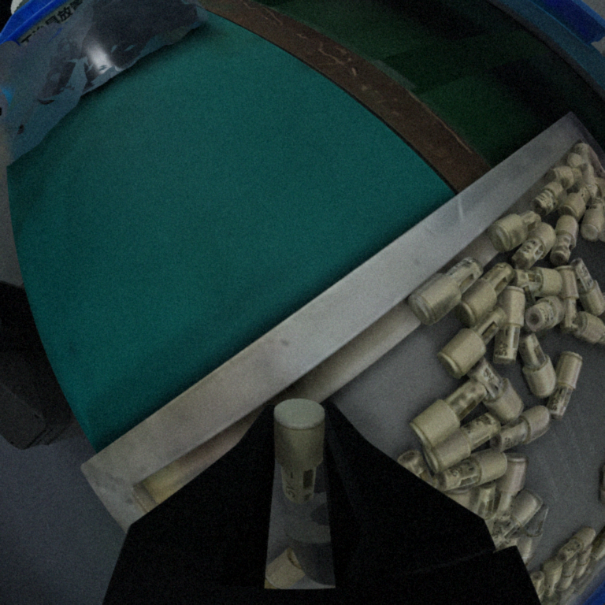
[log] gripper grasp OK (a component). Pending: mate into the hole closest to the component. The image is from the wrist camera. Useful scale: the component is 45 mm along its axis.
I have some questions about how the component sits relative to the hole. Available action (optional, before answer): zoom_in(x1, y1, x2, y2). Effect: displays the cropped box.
zoom_in(230, 390, 410, 570)
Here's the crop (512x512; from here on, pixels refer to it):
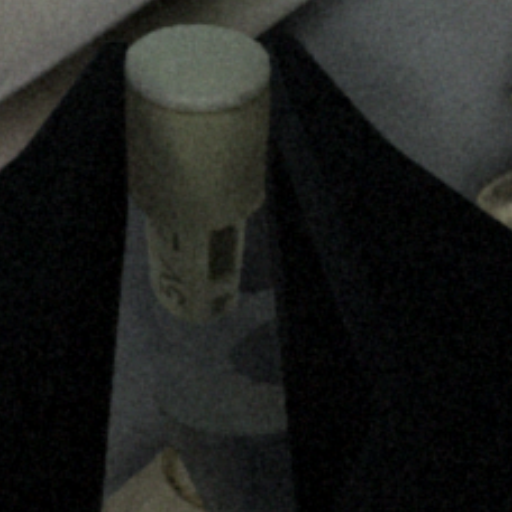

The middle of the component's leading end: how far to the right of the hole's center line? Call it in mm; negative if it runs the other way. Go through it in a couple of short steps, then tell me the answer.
Leading end at (193, 292), hole at (295, 344)
Gap along the axis ≈ 14.0 mm
Pushed straight in, it lands at (221, 361)
Its miss has a component of 75.5 px to the left
Scale that way ≈ 6.41 px/mm
Offset = 75.5 / 6.41 = 11.8 mm
Answer: -11.8

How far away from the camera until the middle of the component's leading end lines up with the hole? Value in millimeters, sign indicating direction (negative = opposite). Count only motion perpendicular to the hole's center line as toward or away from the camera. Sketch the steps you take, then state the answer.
Leading end at (193, 292), hole at (295, 344)
Gap along the axis ≈ 14.0 mm
Pushed straight in, it lands at (221, 361)
Its miss has a component of 7.7 px further from the camera
Scale that way ≈ 3.03 px/mm
Offset = 7.7 / 3.03 = 2.5 mm
Answer: -2.5

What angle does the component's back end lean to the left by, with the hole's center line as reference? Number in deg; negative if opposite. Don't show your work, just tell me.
-15

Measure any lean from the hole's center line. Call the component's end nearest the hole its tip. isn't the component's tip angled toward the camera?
no

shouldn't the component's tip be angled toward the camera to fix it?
yes
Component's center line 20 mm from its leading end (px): (195, 200)
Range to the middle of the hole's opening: 14.2 cm
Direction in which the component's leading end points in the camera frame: [-0.02, 0.98, 0.19]
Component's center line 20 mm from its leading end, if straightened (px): (151, 181)
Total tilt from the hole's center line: 28°
